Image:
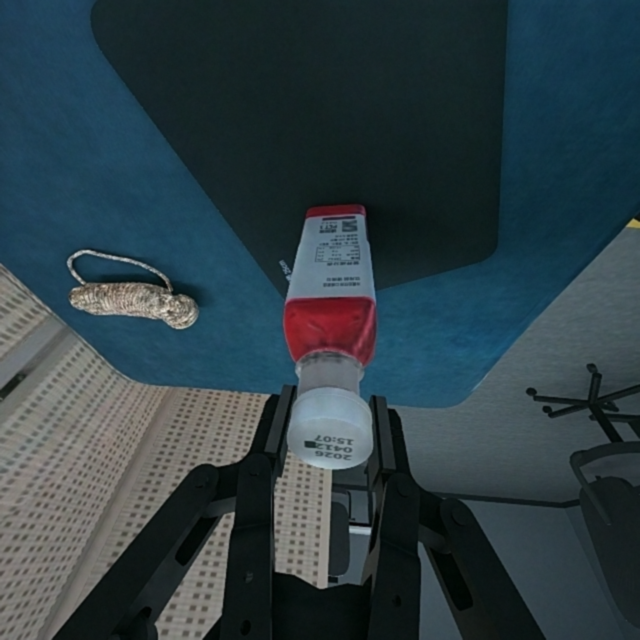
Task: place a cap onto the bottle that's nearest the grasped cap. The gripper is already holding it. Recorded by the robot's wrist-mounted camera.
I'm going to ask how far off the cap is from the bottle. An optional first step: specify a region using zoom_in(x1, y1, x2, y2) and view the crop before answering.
zoom_in(280, 360, 400, 480)
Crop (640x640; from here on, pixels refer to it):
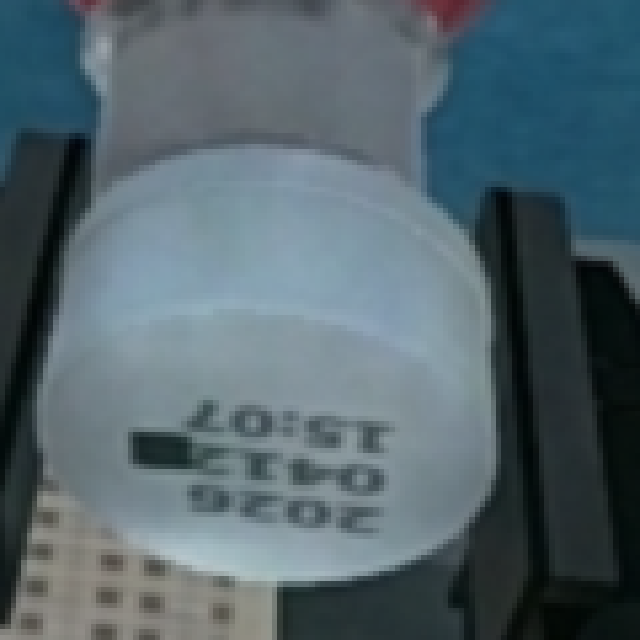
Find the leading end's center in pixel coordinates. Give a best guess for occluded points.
(273, 294)
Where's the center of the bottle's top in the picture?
(256, 212)
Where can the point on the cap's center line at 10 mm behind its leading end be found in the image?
(266, 389)
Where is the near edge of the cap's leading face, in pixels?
(284, 144)
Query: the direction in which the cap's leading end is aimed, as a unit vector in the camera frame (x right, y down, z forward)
[0.10, -0.53, 0.84]
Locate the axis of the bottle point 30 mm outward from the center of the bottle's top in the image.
(236, 542)
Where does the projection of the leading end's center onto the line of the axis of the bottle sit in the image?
(251, 302)
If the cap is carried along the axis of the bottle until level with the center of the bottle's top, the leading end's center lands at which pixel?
(278, 203)
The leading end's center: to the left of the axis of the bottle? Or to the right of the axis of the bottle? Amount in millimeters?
2.1 mm right
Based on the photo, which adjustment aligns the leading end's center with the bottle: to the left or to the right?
Left
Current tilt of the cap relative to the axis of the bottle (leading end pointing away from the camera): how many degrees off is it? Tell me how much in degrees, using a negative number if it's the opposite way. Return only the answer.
15
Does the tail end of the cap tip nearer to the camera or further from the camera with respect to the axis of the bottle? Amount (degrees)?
15° nearer
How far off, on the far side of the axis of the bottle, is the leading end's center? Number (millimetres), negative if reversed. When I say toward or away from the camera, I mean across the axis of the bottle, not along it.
-2.5
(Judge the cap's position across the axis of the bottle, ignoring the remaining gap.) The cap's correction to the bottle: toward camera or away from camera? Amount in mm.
Away from camera, 2.5 mm.
